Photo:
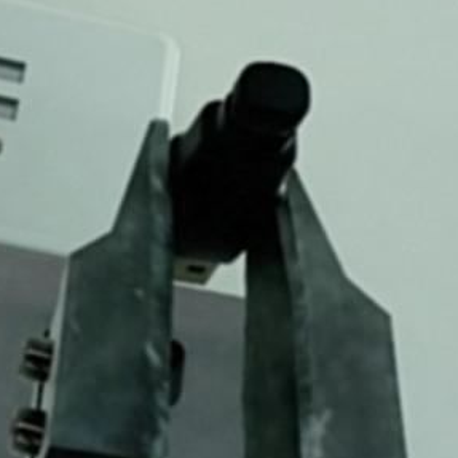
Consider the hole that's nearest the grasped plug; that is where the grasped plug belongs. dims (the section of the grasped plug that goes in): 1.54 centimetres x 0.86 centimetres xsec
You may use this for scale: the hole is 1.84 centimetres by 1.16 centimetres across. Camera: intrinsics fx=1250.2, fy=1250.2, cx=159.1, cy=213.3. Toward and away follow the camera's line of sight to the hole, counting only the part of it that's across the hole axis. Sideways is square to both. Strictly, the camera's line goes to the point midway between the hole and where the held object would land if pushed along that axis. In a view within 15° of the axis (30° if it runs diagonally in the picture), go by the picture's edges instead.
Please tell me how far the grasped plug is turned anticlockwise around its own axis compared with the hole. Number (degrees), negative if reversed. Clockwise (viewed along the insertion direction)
3
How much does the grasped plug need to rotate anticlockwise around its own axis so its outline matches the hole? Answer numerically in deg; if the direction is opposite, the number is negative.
-3
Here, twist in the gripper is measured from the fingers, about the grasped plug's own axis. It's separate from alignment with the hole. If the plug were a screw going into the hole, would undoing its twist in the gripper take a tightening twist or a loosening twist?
It would take a tightening twist of 2 degrees.
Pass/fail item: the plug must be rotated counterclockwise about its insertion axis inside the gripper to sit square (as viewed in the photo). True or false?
False
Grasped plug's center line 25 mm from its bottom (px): [211, 196]
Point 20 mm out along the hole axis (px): [156, 321]
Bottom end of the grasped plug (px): [168, 267]
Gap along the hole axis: 18 mm
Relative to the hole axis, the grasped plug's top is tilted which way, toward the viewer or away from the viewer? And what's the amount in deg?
0 degrees
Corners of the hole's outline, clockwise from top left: [77, 321], [186, 342], [179, 409], [67, 388]
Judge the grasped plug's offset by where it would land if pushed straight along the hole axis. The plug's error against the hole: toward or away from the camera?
Away
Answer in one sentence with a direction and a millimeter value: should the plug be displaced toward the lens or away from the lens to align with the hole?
It should be displaced 10 mm toward the lens.
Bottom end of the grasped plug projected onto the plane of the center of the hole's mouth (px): [142, 310]
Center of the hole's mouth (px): [127, 365]
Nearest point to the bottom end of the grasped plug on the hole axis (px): [152, 326]
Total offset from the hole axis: 10 mm
